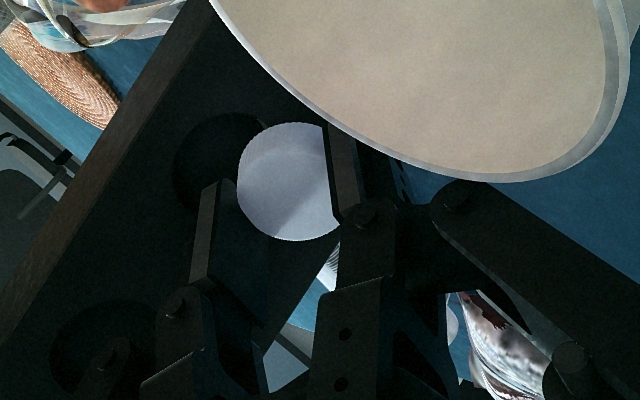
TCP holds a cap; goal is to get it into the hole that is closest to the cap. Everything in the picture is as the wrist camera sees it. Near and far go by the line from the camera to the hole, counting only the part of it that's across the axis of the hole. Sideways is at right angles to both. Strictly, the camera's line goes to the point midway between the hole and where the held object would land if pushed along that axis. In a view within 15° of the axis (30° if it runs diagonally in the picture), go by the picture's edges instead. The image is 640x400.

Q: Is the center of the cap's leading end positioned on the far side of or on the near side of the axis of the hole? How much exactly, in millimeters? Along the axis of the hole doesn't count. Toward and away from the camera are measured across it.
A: Far side, 7.0 mm
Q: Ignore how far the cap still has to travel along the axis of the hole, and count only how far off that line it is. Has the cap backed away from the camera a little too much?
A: Yes
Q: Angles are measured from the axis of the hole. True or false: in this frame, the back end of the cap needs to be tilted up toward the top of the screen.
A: True
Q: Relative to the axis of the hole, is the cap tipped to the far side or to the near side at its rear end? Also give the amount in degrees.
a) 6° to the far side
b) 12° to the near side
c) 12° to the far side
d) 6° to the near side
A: b
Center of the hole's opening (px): (228, 169)
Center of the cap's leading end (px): (296, 171)
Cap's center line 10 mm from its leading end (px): (296, 192)
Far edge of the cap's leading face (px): (332, 206)
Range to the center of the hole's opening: 19.7 cm
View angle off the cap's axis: 34°
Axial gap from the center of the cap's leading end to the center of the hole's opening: 18.3 mm
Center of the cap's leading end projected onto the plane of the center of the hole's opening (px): (267, 151)
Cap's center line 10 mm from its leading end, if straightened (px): (313, 184)
